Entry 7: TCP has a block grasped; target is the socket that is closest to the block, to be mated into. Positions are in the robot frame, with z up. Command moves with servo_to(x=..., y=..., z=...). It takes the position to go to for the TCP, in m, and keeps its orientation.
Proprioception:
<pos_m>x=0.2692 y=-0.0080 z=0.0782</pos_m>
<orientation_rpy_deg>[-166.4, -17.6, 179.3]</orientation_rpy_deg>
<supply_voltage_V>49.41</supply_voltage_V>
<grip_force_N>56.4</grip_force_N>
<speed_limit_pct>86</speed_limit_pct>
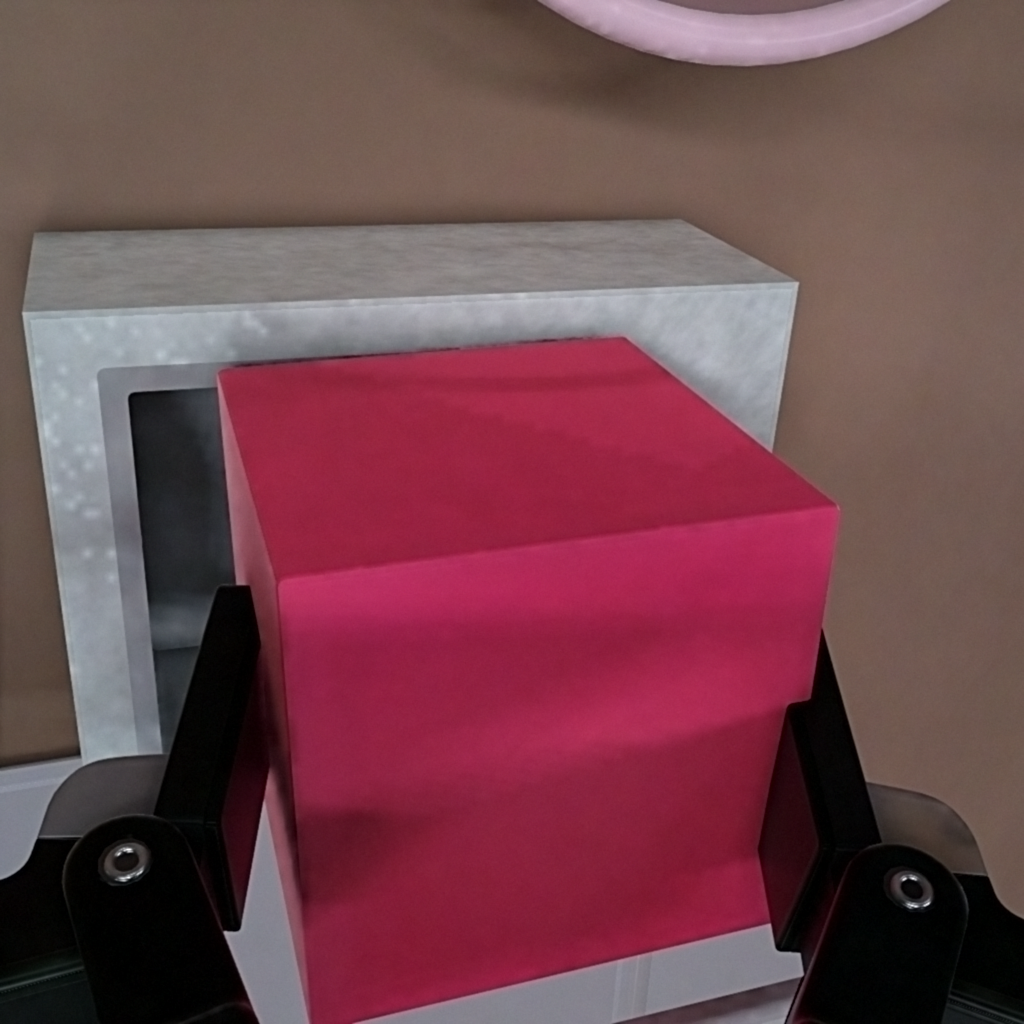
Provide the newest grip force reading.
56.4 N

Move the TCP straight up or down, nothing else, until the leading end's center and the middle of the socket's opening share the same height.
servo_to(x=0.2692, y=-0.0080, z=0.0746)
